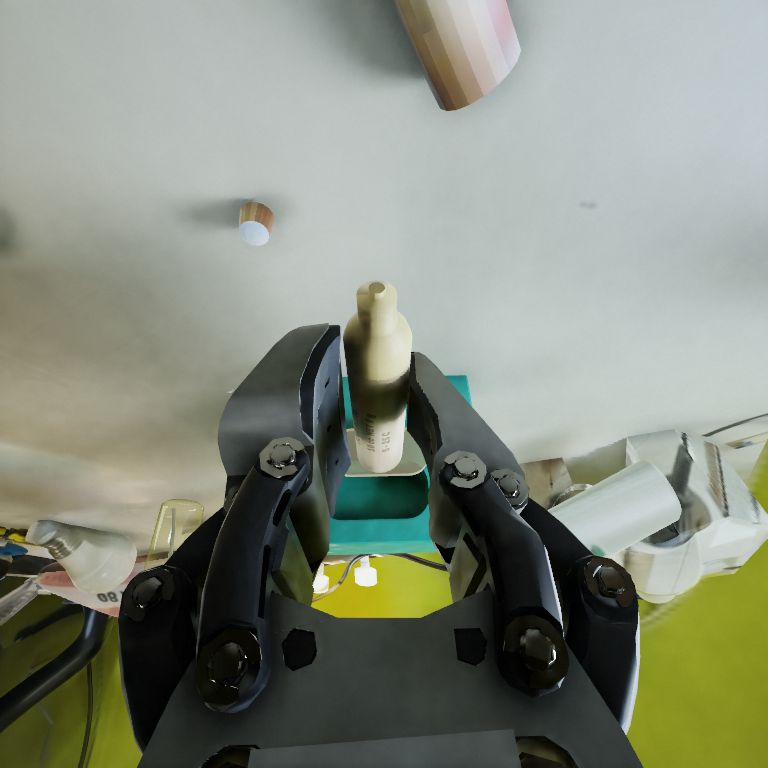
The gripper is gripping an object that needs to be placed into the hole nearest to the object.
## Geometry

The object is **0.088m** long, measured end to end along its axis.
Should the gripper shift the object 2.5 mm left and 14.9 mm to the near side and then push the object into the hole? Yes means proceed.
Yes. It's already straight, so go ahead.

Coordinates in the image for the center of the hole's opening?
[374, 488]

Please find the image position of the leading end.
[379, 452]

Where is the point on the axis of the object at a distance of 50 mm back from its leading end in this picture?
[378, 382]

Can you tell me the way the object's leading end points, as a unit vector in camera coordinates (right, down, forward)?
[0.00, 0.57, 0.82]

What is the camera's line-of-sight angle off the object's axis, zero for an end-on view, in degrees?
25°

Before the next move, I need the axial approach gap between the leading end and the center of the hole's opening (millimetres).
1.0 mm

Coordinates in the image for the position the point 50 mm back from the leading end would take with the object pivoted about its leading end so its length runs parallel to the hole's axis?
[378, 382]

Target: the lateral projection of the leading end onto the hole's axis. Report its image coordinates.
[374, 488]

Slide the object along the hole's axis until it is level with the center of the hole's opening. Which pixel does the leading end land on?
[379, 453]
